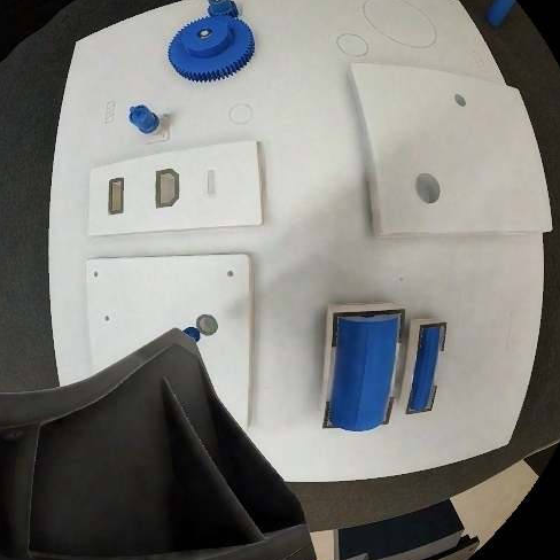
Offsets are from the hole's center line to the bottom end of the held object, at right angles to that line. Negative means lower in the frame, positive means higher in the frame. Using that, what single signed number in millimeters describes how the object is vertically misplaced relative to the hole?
+2 mm
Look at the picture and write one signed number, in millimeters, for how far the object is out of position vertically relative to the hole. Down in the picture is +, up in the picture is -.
-2 mm
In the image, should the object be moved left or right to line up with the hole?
Left
